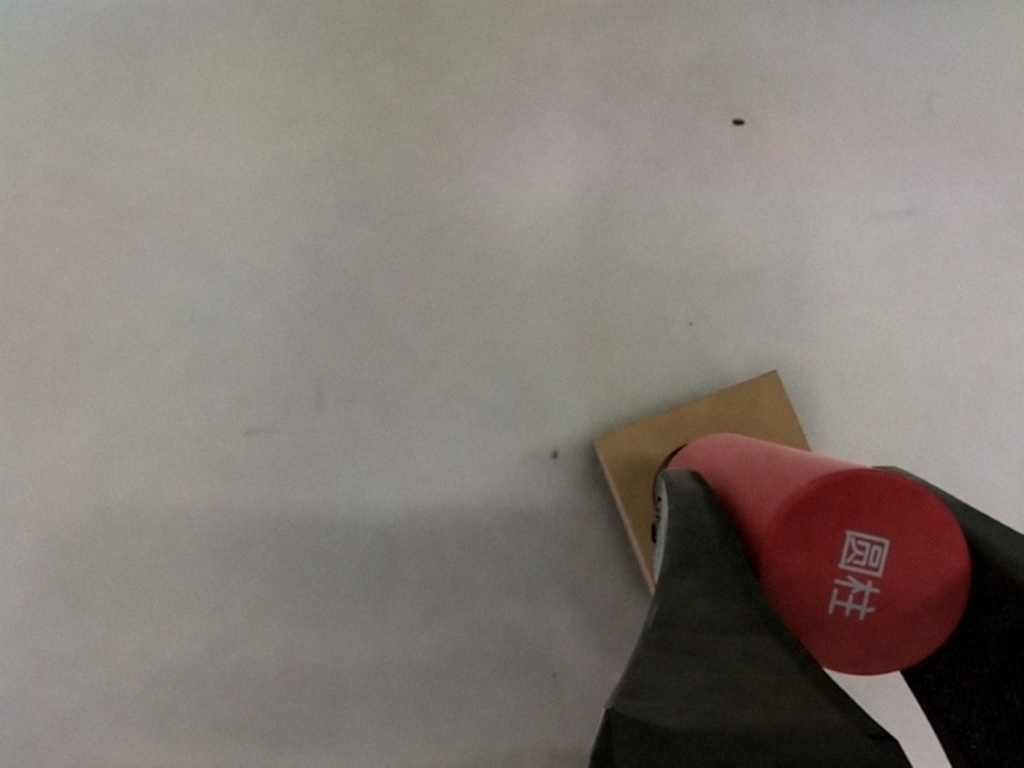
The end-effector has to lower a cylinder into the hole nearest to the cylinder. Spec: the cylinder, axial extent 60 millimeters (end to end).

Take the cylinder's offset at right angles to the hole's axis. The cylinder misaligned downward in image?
No

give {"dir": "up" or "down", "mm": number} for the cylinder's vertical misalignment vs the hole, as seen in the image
{"dir": "up", "mm": 1.7}

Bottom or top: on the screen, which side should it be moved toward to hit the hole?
bottom

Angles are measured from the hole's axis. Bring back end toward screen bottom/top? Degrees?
Toward screen top, 7°

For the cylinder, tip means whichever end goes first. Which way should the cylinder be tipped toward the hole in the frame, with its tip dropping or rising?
dropping

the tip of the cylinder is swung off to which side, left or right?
left

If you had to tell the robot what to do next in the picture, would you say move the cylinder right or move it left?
I'd say move it right.

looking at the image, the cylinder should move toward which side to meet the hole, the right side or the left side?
the right side
